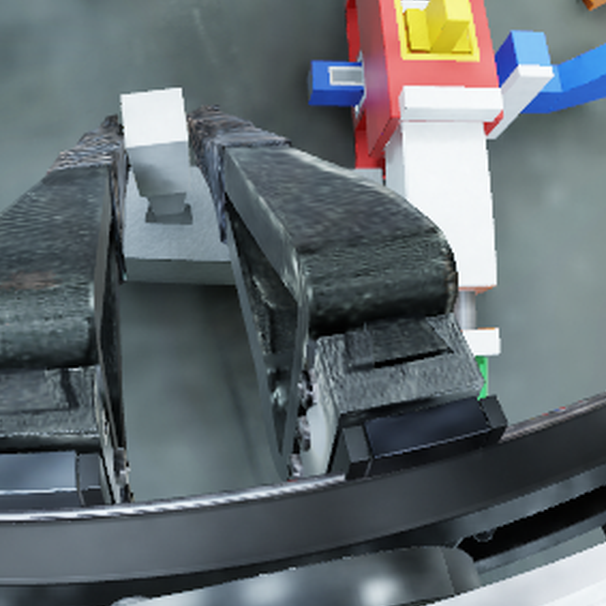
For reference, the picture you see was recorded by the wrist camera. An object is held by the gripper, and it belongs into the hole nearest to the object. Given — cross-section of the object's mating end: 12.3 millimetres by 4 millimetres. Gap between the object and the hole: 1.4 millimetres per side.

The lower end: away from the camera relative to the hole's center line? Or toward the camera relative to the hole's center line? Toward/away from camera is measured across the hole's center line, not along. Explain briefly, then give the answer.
Lower end at (168, 207), hole at (169, 213)
Gap along the axis ≈ 12.9 mm
Pushed straight in, it lands at (171, 219)
Its miss has a component of 5.6 px toward the camera
Scale that way ≈ 3.06 px/mm
Offset = 5.6 / 3.06 = 1.8 mm
Answer: toward
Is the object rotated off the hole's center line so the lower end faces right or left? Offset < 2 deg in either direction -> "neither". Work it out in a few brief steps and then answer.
Lower end at (168, 207)
50 mm back along its center line: (158, 145)
If it were straight, that would be at (153, 147)
The difference has a component of 5.6 px right
At about 4.43 px/mm, that's 5.6 / 4.43 = 1.3 mm
Its upper end leans asin(1.3 / 50) = 1° that way, so its lower end points left
Answer: neither
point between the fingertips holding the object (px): (153, 129)
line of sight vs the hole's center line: 16 deg
